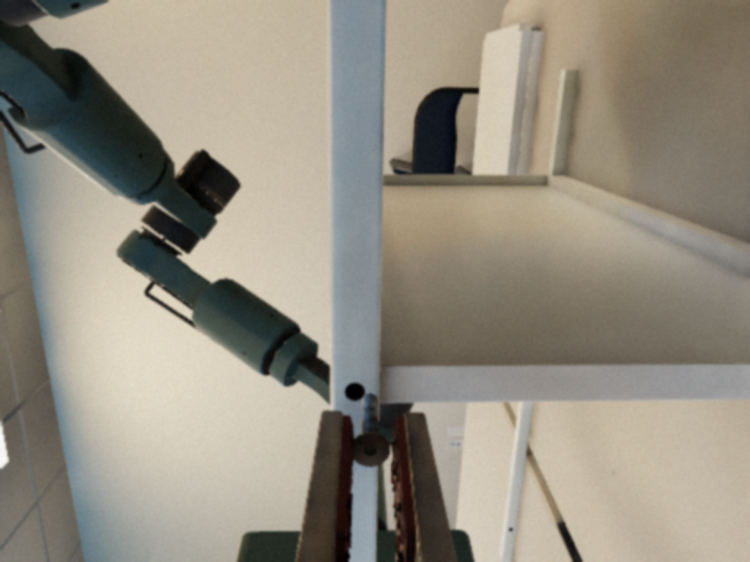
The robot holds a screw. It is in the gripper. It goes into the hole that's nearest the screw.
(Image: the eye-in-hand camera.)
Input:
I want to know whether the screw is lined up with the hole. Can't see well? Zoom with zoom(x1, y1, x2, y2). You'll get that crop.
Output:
zoom(290, 330, 440, 480)
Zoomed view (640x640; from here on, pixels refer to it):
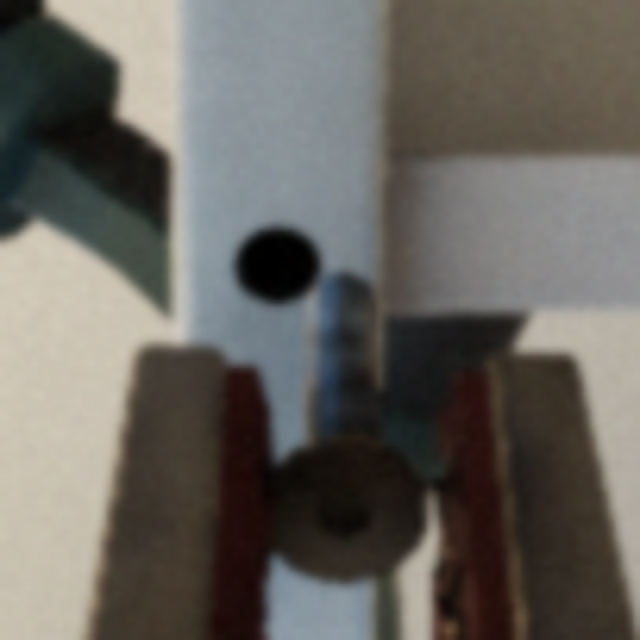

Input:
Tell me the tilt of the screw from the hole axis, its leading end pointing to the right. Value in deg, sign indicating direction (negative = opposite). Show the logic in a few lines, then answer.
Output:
Leading end at (341, 297)
20 mm back along its center line: (343, 460)
If it were straight, that would be at (347, 453)
The difference has a component of 3.8 px to the left
At about 16.02 px/mm, that's 3.8 / 16.02 = 0.2 mm
Its tail end leans asin(0.2 / 20) = 1° that way, so its leading end points to the right
Answer: 1

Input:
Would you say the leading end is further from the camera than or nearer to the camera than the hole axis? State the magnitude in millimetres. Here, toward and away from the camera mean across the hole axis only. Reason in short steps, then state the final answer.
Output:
Leading end at (341, 297), hole at (277, 265)
Gap along the axis ≈ 8.1 mm
Pushed straight in, it lands at (339, 243)
Its miss has a component of 20.6 px nearer to the camera
Scale that way ≈ 12.16 px/mm
Offset = 20.6 / 12.16 = 1.7 mm
Answer: 1.7 mm nearer

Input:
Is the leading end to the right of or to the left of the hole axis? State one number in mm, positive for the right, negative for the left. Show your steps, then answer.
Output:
Leading end at (341, 297), hole at (277, 265)
Gap along the axis ≈ 8.1 mm
Pushed straight in, it lands at (339, 243)
Its miss has a component of 61.6 px to the right
Scale that way ≈ 13.65 px/mm
Offset = 61.6 / 13.65 = 4.5 mm
Answer: 4.5
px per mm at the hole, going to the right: 13.6
